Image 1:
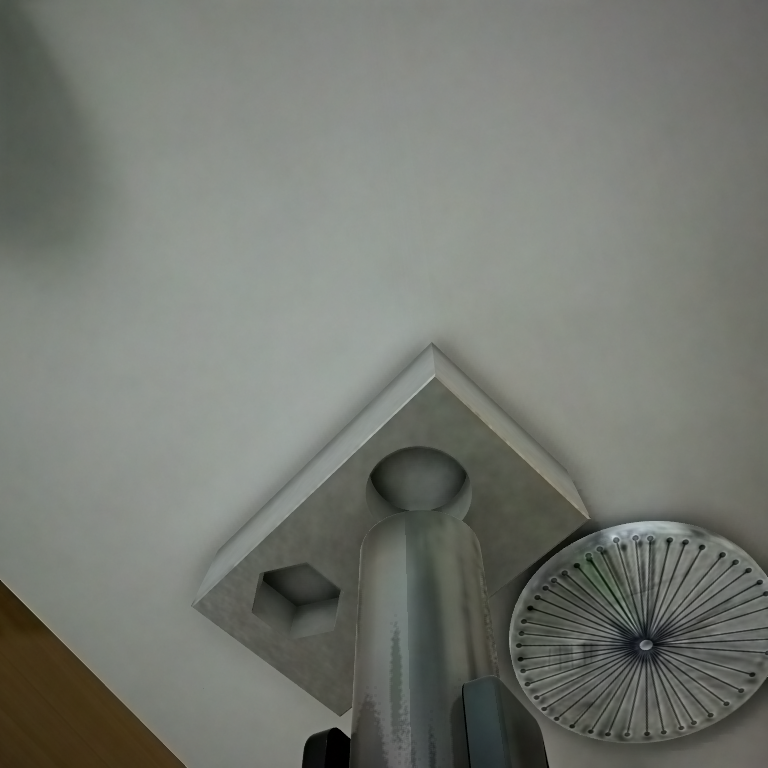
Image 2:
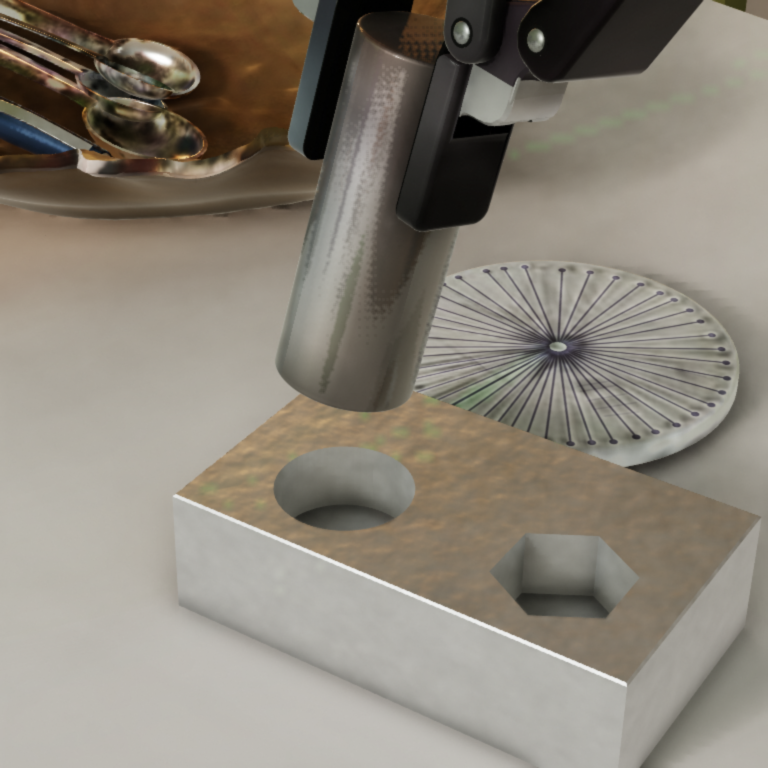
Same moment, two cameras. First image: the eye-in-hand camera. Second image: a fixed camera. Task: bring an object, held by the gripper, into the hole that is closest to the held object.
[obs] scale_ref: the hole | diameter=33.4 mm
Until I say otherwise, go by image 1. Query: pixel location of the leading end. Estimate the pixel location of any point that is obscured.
(420, 551)
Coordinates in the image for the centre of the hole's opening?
(418, 494)
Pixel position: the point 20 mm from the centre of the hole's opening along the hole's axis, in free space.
(419, 529)
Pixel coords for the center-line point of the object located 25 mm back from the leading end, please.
(424, 633)
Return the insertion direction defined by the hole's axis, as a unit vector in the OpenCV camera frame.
[0.04, -0.34, 0.94]
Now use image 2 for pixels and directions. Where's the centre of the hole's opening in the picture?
(344, 487)
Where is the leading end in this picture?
(343, 375)
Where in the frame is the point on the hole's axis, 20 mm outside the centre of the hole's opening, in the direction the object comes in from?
(344, 417)
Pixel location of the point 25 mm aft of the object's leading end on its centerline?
(369, 279)
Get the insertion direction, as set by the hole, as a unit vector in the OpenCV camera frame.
[-0.01, 0.84, 0.55]
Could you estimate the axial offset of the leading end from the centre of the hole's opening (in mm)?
31.3
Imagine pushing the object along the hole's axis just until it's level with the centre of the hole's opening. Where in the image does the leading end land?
(343, 487)
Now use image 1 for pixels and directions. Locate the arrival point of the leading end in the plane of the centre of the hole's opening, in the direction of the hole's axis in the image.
(418, 493)
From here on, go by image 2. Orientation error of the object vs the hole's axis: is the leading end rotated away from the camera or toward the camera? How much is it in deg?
4.1 degrees toward
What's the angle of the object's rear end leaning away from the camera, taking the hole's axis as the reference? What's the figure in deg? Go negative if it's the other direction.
4.1
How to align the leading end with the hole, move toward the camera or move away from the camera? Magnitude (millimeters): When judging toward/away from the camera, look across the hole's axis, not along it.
0.0 mm
